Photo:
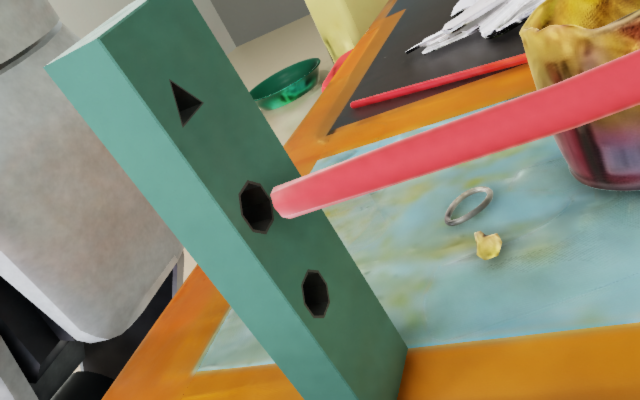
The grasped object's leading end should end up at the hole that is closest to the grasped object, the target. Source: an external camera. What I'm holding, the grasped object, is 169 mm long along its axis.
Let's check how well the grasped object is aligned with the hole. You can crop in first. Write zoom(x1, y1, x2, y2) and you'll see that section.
zoom(210, 130, 400, 320)
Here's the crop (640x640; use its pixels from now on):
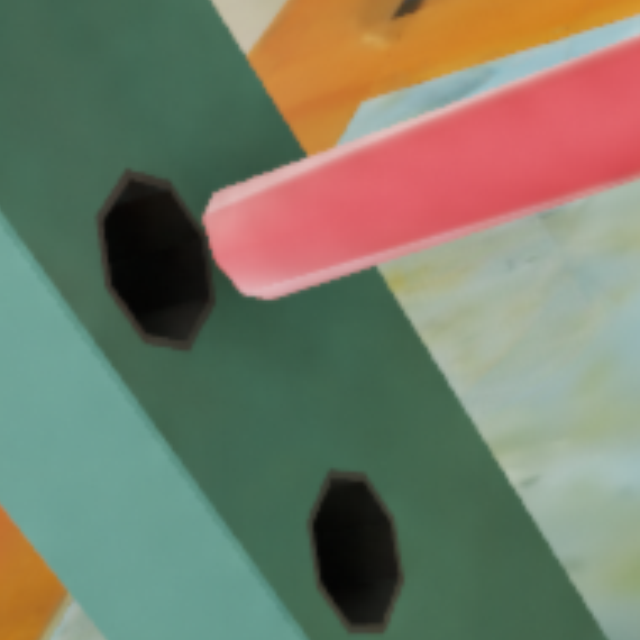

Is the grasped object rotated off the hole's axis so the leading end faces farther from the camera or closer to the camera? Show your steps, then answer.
Leading end at [237, 248]
30 mm back along its center line: [549, 124]
If it were straight, that would be at [568, 158]
The difference has a component of 8.1 px closer to the camera
At about 5.62 px/mm, that's 8.1 / 5.62 = 1.4 mm
Its tail end leans asin(1.4 / 30) = 3° that way, so its leading end points farther from the camera
=> farther

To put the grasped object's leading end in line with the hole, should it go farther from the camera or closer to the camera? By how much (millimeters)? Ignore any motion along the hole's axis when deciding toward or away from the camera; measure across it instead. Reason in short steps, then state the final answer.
Leading end at [237, 248], hole at [157, 260]
Gap along the axis ≈ 8.9 mm
Pushed straight in, it lands at [150, 271]
Its miss has a component of 9.6 px closer to the camera
Scale that way ≈ 7.1 px/mm
Offset = 9.6 / 7.1 = 1.4 mm
=> farther, 1.4 mm

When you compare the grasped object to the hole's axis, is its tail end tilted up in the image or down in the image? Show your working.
Leading end at [237, 248]
30 mm back along its center line: [549, 124]
If it were straight, that would be at [568, 158]
The difference has a component of 37.6 px up in the image
At about 13.72 px/mm, that's 37.6 / 13.72 = 2.7 mm
Its tail end leans asin(2.7 / 30) = 5° that way, so its leading end points down in the image
=> up

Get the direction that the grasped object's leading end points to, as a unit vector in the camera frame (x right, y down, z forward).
[-0.79, 0.30, 0.54]

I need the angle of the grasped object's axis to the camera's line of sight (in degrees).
54°
